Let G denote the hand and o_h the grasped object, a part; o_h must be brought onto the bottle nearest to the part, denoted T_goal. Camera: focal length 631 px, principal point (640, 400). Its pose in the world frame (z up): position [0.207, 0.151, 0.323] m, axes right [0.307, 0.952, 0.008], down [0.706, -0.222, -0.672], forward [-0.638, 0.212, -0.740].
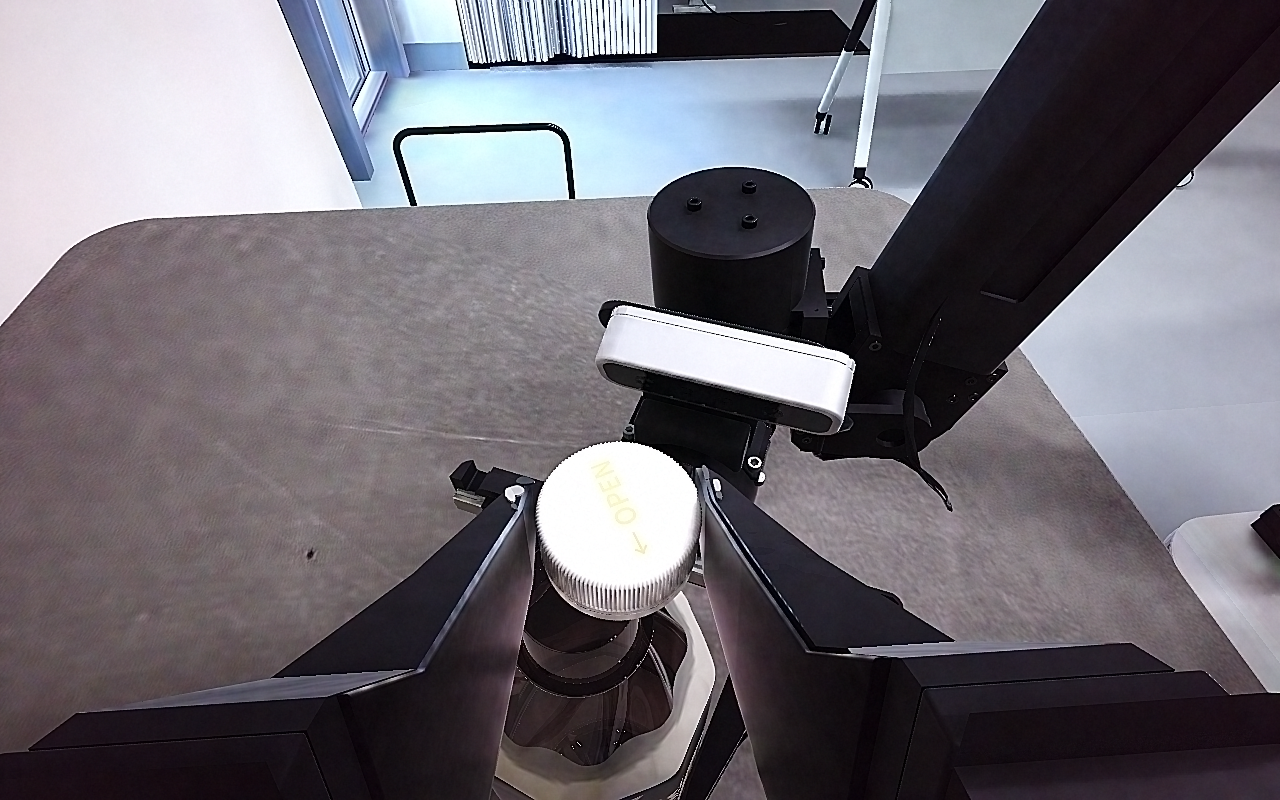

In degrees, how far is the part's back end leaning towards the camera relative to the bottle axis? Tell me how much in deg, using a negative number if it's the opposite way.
+3
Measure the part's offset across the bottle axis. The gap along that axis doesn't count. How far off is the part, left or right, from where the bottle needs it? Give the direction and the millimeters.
9.2 mm right
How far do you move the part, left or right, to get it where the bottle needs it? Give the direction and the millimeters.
9.2 mm left
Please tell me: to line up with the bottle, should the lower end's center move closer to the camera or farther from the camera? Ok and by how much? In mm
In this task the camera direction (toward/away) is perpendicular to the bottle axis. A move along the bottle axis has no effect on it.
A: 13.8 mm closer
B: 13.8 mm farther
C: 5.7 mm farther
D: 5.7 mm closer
D
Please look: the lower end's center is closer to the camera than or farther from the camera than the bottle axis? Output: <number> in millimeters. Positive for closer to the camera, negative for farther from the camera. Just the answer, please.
-5.7
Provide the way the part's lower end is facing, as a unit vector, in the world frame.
[-0.06, 0.01, -1.00]
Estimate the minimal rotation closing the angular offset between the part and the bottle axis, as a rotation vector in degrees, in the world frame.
[0, -3, 0]
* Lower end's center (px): (619, 545)
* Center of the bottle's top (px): (576, 589)
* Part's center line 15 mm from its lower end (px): (618, 507)
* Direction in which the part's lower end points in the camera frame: [-0.02, 0.63, 0.78]
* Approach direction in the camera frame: [-0.01, 0.67, 0.74]
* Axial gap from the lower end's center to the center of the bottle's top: 5.2 mm
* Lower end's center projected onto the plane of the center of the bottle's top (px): (619, 558)
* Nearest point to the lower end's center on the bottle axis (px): (574, 577)
